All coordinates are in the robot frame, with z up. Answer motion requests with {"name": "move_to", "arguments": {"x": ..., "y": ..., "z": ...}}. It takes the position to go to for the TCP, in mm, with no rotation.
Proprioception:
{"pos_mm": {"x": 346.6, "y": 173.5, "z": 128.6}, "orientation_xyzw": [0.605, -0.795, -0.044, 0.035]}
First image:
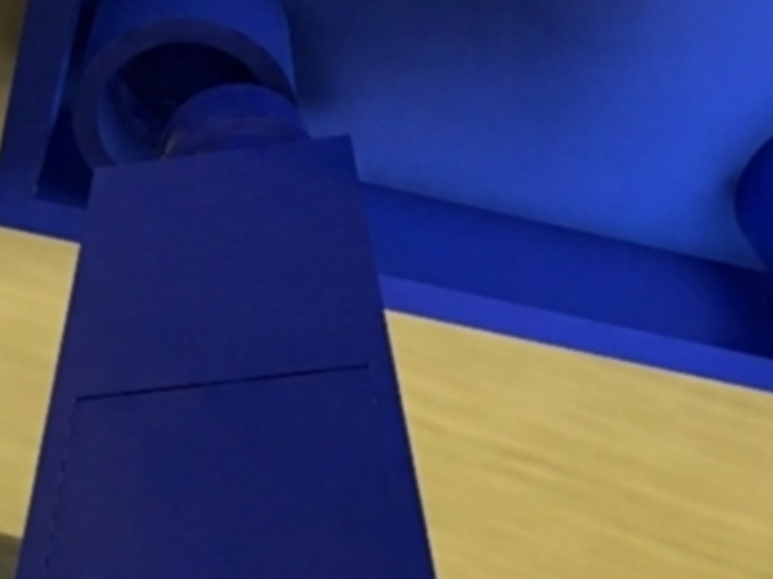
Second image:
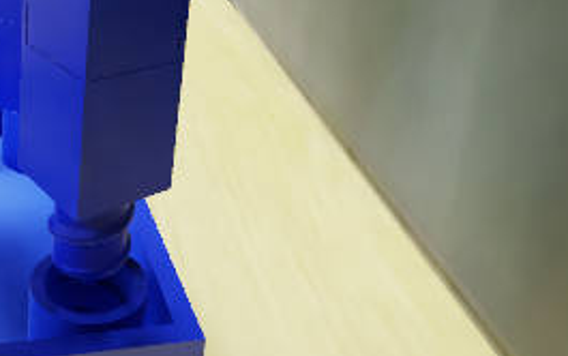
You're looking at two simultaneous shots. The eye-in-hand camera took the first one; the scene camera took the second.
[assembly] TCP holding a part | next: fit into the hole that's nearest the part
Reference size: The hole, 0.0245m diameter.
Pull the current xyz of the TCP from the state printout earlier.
{"x": 346.6, "y": 173.5, "z": 128.6}

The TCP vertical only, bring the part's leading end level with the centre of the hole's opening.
{"name": "move_to", "arguments": {"x": 346.6, "y": 173.5, "z": 127.1}}
